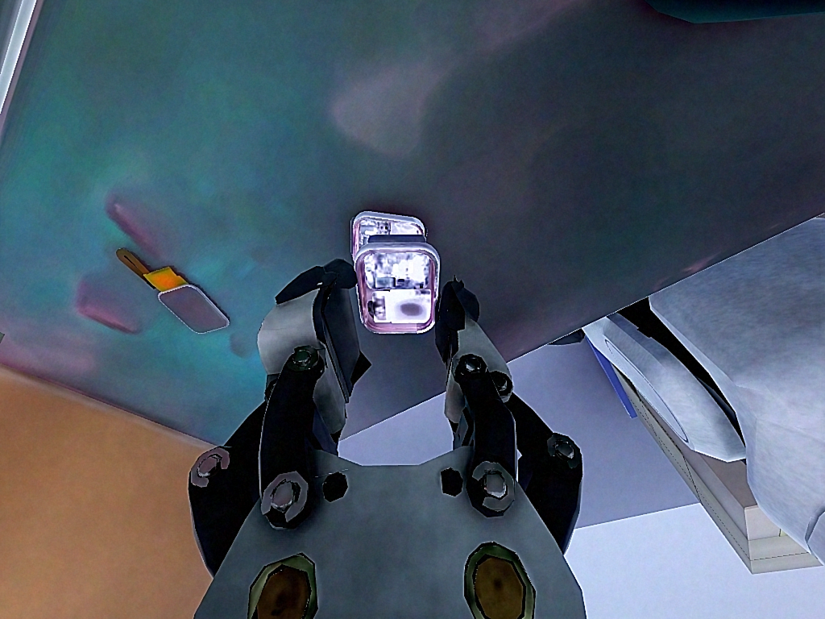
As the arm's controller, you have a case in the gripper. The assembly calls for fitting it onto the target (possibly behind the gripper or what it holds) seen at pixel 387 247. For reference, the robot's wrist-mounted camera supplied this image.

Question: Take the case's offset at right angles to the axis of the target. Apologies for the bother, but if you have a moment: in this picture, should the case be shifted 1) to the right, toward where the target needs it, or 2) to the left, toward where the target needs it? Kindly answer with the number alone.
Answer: 2

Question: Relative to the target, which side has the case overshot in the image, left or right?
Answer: Right

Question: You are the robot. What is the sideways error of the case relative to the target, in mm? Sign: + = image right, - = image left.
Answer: +8 mm

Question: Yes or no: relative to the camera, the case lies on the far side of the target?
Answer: No

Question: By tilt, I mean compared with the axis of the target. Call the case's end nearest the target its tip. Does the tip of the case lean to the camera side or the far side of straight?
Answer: It leans to the far side, by 5°.

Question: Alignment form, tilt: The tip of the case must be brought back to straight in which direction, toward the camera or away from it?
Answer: The tip must be brought back 5° toward the camera.

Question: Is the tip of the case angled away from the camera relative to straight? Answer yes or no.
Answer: yes
